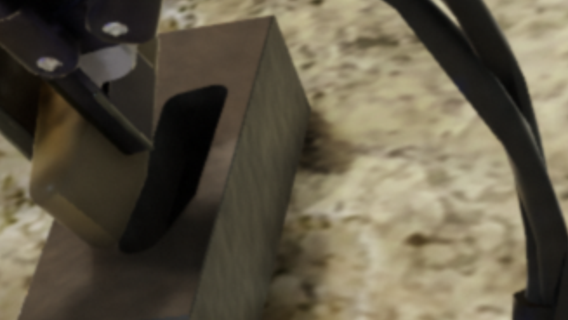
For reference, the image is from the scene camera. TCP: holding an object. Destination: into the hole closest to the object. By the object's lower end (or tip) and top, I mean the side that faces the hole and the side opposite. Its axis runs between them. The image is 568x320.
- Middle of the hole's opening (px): (175, 165)
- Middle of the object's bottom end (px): (129, 141)
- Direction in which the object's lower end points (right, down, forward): [0.41, 0.44, 0.80]
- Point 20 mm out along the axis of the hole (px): (144, 98)
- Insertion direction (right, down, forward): [0.29, 0.72, 0.62]
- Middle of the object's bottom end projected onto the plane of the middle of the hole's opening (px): (146, 178)
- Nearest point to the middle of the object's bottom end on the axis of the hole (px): (158, 128)
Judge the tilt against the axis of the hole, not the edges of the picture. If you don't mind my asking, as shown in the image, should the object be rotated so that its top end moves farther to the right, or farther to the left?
Its top end should move 14° farther to the right.
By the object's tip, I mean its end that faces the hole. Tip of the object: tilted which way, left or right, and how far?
14° to the right
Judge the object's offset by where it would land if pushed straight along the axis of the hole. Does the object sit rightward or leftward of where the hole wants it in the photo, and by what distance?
Leftward, 7.1 mm
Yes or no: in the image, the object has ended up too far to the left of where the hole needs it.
Yes
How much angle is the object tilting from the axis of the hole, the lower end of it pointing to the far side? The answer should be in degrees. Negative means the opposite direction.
15
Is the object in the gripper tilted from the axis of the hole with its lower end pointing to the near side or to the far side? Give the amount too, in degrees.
Far side, 15 degrees
